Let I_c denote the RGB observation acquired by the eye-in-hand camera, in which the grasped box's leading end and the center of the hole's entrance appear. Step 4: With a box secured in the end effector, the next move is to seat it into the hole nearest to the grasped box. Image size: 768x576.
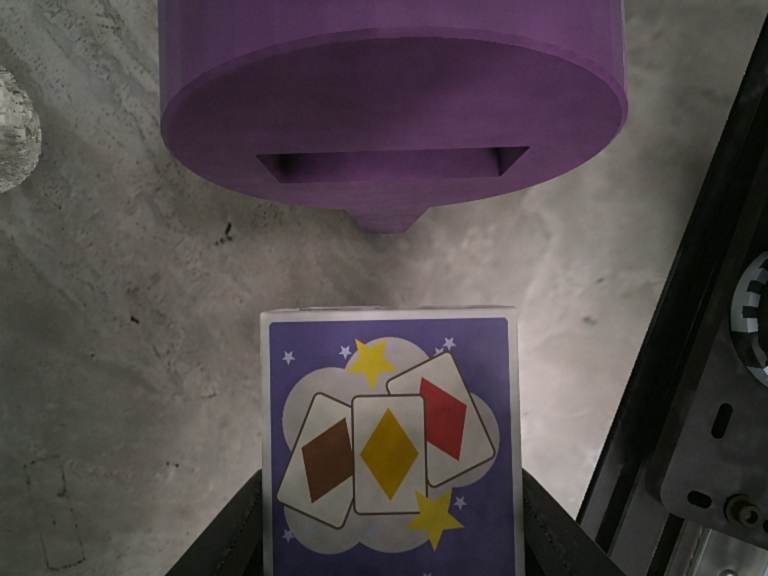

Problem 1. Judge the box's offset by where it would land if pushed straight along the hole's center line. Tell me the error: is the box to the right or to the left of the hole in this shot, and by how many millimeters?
To the left, 2.0 millimeters
